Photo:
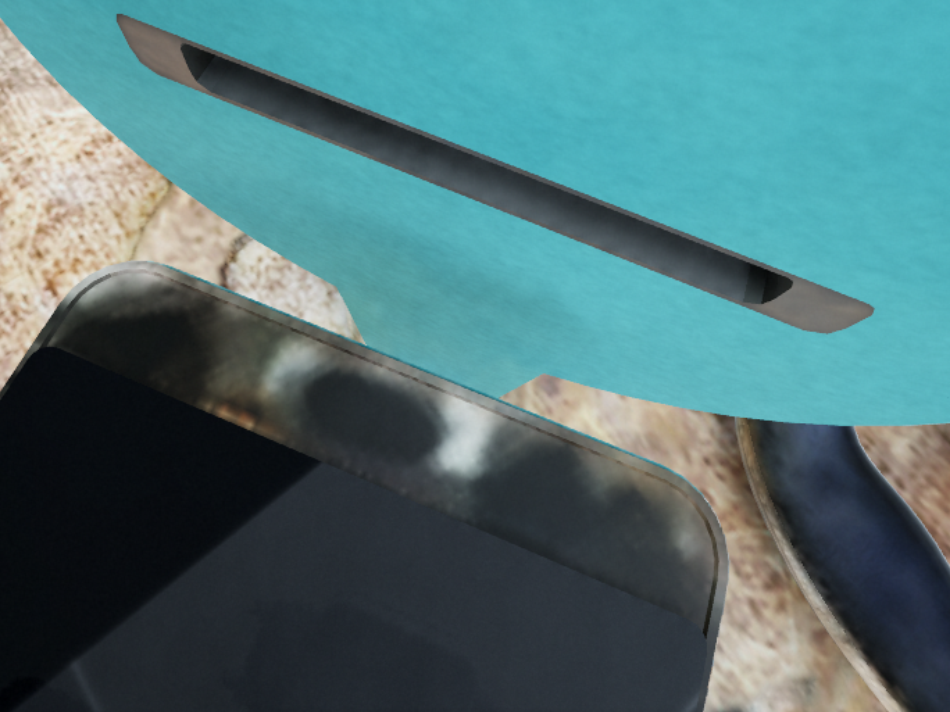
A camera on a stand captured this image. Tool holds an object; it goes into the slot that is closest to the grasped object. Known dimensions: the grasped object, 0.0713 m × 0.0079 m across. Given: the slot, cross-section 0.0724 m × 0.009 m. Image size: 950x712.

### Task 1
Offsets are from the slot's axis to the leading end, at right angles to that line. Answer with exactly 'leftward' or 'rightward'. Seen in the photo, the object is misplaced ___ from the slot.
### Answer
rightward
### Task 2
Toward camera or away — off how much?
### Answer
5 mm away from the camera.
